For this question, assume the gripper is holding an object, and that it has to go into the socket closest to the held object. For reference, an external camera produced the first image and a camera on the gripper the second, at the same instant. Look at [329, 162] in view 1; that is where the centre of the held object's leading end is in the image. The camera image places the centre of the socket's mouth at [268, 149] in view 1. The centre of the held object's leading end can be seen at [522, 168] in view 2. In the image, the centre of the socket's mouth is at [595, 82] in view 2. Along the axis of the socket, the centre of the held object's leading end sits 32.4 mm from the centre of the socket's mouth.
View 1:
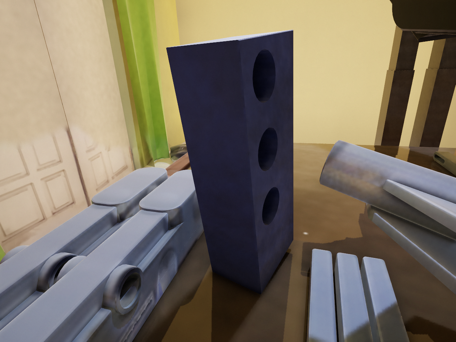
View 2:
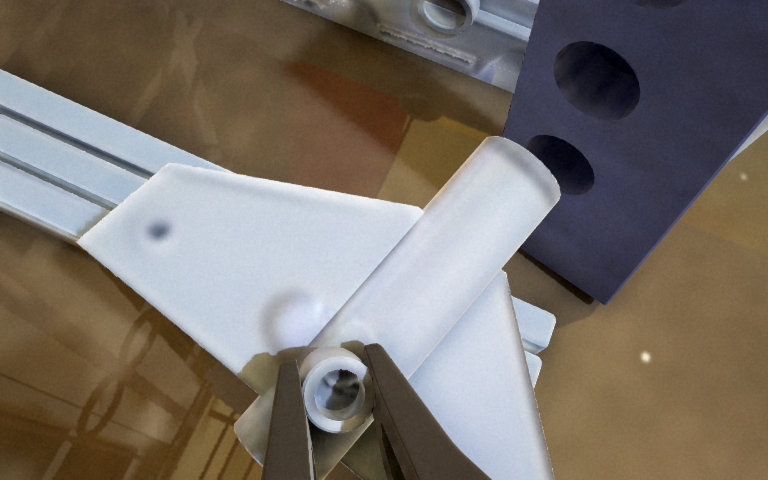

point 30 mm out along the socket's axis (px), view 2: [530, 157]
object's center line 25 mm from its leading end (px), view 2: [456, 245]
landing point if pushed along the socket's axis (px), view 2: [592, 87]
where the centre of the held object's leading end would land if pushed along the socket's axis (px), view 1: [268, 152]
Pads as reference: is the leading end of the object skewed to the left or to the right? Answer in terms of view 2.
right
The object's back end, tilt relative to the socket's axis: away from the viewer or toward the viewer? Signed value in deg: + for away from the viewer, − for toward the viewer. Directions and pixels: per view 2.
+13
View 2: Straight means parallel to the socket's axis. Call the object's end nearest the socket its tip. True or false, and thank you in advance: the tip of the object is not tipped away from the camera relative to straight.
True
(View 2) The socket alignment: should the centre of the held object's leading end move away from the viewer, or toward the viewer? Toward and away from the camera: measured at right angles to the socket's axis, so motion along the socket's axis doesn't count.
toward
